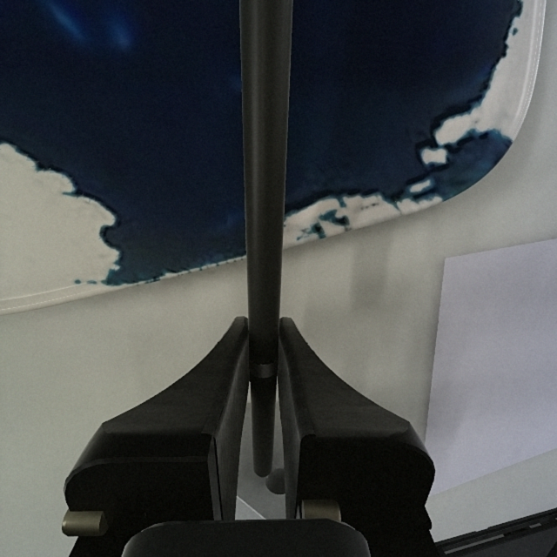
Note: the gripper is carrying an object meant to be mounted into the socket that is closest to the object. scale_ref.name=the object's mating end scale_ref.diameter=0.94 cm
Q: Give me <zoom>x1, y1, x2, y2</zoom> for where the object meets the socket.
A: <zoom>190, 420, 300, 530</zoom>
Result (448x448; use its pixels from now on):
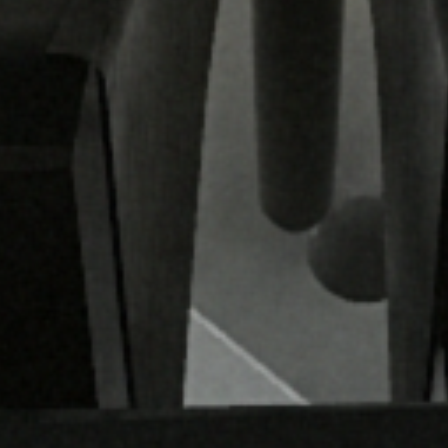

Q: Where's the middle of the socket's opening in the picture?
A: [363, 240]

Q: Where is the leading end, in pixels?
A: [296, 215]

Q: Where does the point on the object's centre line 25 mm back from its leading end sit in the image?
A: [297, 41]

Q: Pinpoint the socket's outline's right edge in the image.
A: [423, 241]

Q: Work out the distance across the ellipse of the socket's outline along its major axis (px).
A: 121 px

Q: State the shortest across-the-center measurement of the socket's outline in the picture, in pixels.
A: 118 px

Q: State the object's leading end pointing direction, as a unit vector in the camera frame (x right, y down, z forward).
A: [-0.02, 0.92, 0.38]

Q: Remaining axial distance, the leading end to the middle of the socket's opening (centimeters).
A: 0.19 cm

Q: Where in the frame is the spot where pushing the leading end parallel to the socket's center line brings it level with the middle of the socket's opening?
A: [296, 227]

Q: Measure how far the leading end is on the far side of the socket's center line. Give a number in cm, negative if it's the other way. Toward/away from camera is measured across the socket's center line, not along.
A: 0.13
